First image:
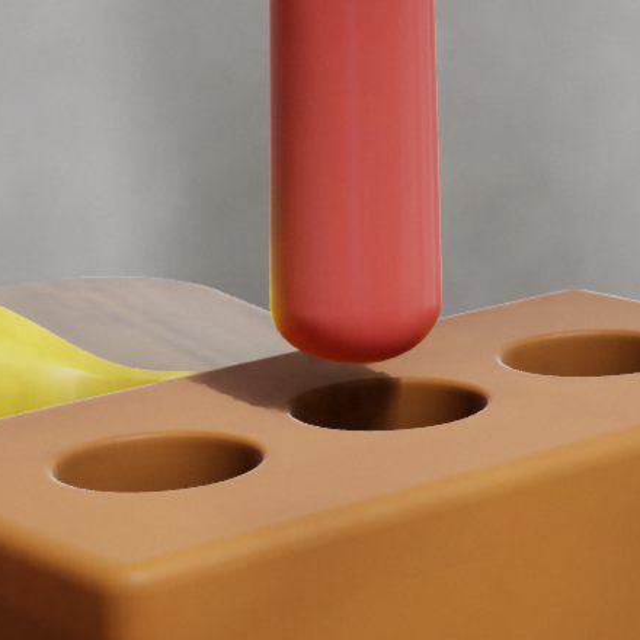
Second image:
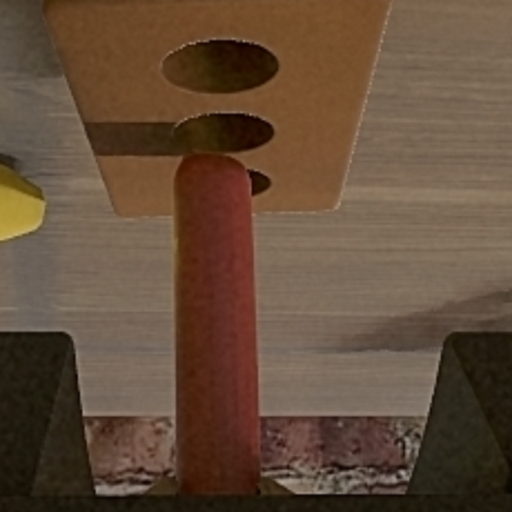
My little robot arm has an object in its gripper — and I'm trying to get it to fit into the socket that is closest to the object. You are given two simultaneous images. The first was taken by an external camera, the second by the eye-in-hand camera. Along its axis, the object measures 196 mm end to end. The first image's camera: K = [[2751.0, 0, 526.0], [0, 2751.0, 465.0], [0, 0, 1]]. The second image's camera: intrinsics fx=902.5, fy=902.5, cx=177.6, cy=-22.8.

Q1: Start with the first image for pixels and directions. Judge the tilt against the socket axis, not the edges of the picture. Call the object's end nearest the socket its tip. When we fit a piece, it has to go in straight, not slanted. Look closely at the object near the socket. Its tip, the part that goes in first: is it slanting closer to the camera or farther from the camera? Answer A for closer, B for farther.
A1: A
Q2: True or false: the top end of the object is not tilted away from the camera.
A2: False
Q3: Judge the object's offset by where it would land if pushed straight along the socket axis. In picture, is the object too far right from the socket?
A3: No
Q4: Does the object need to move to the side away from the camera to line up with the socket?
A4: No
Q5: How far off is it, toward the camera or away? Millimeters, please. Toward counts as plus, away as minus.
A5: -0.9 mm
